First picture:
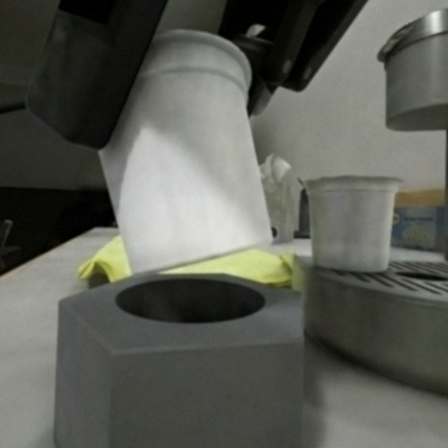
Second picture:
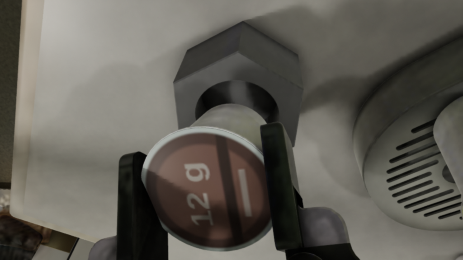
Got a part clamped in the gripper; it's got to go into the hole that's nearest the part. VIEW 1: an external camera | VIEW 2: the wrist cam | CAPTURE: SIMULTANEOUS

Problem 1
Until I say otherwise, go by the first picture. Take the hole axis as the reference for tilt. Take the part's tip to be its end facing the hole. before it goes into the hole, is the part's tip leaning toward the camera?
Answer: yes
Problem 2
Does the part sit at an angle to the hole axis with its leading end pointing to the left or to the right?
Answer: right
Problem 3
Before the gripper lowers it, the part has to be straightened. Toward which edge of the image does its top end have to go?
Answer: Right
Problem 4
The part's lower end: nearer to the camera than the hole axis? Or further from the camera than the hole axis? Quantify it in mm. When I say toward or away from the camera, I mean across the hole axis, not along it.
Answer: 5.0 mm nearer
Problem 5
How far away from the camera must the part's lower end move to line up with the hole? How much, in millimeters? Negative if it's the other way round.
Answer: 5.0
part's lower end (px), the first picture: [204, 260]
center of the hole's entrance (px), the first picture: [191, 295]
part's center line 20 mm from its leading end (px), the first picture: [186, 186]
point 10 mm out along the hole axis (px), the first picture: [192, 258]
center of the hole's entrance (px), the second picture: [236, 117]
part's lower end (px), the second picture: [233, 140]
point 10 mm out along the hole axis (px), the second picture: [235, 130]
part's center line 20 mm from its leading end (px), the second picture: [224, 160]
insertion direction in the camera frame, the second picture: [0.08, -0.61, 0.78]
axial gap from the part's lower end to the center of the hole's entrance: 10.3 mm
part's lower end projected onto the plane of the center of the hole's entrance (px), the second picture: [234, 126]
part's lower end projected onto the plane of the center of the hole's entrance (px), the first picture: [202, 301]
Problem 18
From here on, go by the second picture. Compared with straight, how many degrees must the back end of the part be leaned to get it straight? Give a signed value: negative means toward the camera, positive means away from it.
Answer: +15°
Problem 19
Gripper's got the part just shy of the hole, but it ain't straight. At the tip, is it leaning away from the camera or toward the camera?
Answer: Away
